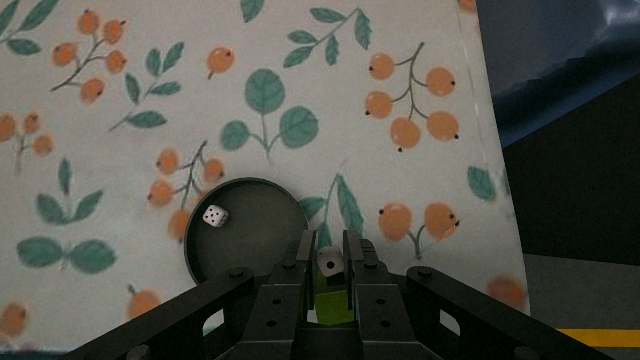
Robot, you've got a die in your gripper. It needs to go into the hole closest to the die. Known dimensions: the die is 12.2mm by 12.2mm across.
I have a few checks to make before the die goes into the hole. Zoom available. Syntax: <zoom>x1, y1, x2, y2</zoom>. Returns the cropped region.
<zoom>280, 220, 380, 320</zoom>
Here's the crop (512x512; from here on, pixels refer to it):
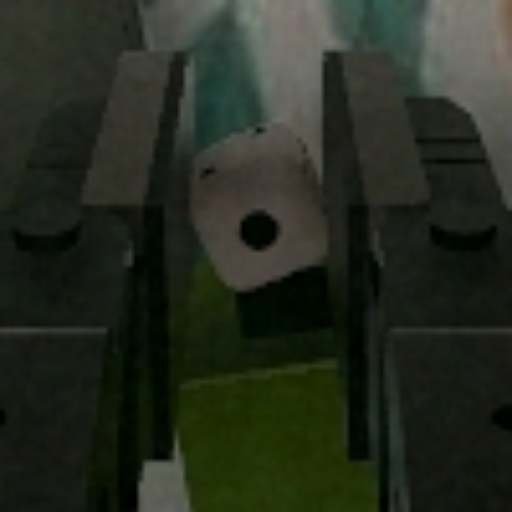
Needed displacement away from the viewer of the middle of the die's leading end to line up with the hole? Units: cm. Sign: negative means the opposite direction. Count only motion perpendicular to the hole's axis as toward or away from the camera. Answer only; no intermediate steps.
0.2
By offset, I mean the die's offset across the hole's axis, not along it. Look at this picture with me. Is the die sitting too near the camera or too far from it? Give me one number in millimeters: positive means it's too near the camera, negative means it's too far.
+2 mm
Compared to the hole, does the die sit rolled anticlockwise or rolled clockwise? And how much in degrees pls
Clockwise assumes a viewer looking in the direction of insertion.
clockwise, 1 deg
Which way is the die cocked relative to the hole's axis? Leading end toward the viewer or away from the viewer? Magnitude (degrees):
0 deg
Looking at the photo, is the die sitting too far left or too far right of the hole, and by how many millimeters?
Too far left, 1 mm
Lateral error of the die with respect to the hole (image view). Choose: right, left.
Left
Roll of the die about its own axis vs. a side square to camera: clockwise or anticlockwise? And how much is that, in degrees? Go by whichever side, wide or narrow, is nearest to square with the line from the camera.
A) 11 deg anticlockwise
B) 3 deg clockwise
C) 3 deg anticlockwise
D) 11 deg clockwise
D
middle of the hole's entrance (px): (303, 298)
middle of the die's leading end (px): (284, 257)
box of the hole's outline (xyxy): [234, 258, 377, 342]
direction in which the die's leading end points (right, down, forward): [0.41, 0.90, 0.13]
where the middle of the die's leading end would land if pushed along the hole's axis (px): (293, 309)
